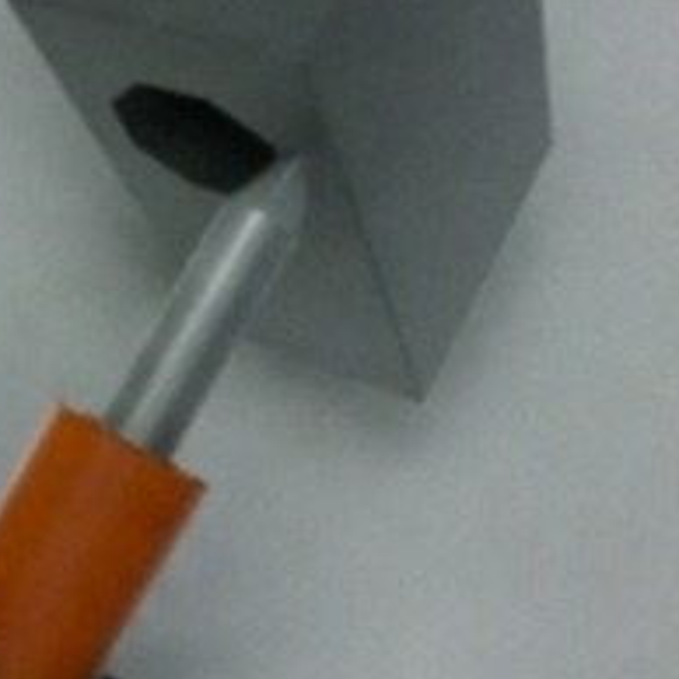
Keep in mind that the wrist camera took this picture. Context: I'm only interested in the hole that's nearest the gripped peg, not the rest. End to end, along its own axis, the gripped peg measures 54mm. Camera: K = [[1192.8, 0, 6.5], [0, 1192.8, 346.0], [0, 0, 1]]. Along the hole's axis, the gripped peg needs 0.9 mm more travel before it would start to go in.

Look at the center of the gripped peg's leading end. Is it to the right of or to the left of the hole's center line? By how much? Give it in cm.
0.75 cm right
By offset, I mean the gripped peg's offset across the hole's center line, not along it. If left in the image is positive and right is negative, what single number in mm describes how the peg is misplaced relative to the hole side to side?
-7.5 mm
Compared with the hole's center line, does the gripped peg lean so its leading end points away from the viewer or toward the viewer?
Toward
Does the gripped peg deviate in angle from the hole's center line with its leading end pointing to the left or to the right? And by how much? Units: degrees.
1° right
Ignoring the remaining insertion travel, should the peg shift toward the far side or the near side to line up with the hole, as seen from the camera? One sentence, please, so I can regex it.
It should shift toward the far side.
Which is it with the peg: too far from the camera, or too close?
Too close to the camera, 9.7 mm.
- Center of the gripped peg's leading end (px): [299, 154]
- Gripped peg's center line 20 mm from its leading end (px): [171, 375]
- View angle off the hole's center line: 67°
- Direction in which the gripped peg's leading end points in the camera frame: [0.50, -0.87, -0.03]
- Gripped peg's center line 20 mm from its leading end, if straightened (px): [179, 372]
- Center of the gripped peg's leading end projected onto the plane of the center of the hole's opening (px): [304, 144]
